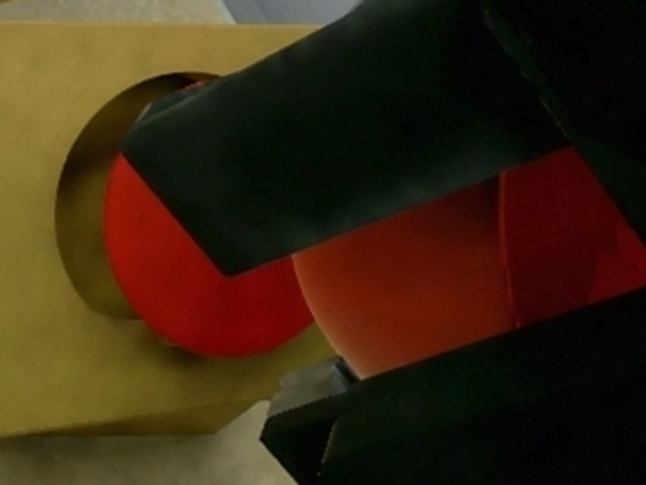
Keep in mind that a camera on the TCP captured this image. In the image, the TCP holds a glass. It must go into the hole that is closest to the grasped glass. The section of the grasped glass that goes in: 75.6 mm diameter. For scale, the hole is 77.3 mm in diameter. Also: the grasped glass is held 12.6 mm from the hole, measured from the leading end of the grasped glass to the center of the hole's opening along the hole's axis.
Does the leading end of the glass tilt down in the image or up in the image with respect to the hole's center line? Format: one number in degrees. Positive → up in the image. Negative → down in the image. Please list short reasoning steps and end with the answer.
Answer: Leading end at [233, 215]
50 mm back along its center line: [321, 219]
If it were straight, that would be at [317, 242]
The difference has a component of 23.2 px up in the image
At about 4.3 px/mm, that's 23.2 / 4.3 = 5.4 mm
Its back end leans asin(5.4 / 50) = 6° that way, so its leading end points down in the image
Answer: -6
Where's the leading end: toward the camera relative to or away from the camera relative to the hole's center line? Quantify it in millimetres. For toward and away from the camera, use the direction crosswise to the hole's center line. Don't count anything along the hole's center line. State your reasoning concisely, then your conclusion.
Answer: Leading end at [233, 215], hole at [189, 208]
Gap along the axis ≈ 12.6 mm
Pushed straight in, it lands at [215, 210]
Its miss has a component of 25.6 px away from the camera
Scale that way ≈ 3.24 px/mm
Offset = 25.6 / 3.24 = 7.9 mm
Answer: Away, 7.9 mm
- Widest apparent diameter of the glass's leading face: 277 px
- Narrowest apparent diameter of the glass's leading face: 248 px
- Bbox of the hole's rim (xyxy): [54, 71, 311, 345]
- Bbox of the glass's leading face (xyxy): [101, 79, 351, 356]
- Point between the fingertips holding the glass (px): [572, 155]
